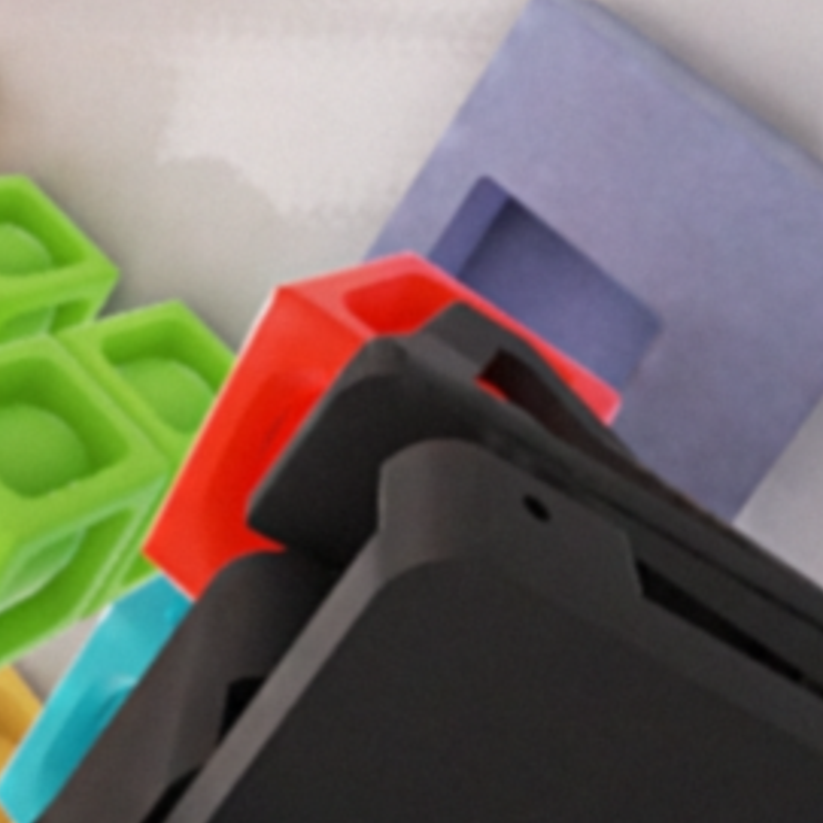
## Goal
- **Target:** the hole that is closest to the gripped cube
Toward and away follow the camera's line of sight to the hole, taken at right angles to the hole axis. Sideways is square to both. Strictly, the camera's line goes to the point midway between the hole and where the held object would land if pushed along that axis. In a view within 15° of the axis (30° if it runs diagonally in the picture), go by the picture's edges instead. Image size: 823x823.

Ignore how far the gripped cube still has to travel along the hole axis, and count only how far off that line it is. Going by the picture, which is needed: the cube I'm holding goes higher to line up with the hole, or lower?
higher
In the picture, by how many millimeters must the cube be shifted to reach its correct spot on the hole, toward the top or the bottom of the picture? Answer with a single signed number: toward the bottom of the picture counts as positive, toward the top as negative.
-10 mm
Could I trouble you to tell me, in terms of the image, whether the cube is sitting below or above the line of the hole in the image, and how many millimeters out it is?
Below, 10 mm
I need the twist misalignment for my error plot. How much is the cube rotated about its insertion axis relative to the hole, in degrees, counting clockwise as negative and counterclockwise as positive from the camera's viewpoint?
6°
